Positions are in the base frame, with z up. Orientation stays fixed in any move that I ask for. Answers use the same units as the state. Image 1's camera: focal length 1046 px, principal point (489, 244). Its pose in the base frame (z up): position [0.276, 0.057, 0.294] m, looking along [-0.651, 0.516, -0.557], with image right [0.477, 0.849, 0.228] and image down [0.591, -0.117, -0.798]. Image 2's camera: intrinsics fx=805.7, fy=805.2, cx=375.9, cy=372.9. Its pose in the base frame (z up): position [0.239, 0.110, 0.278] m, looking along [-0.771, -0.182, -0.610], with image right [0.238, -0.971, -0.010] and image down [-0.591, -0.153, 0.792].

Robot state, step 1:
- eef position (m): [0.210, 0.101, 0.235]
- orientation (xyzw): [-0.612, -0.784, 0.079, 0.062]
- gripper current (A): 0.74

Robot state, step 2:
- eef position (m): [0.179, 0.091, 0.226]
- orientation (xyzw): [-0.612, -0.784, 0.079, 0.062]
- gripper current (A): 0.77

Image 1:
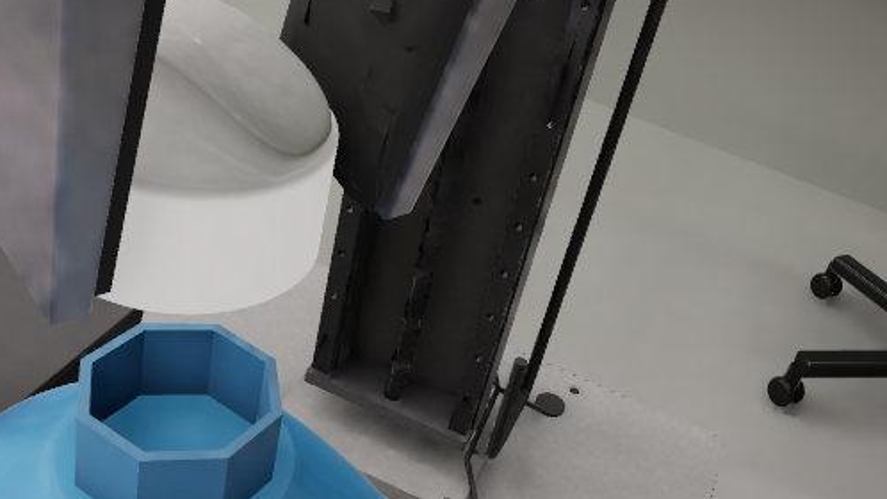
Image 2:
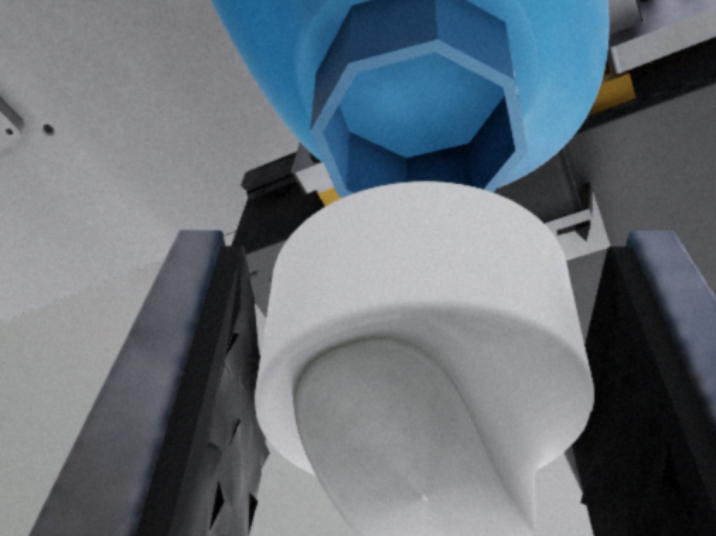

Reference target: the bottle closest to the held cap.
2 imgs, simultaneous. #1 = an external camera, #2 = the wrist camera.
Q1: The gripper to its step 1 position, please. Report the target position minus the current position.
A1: [0.031, 0.010, 0.009]

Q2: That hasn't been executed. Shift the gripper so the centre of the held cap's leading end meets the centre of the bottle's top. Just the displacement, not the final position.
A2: [0.003, 0.000, -0.023]

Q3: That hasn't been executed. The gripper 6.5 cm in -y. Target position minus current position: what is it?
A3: [0.000, -0.065, 0.000]
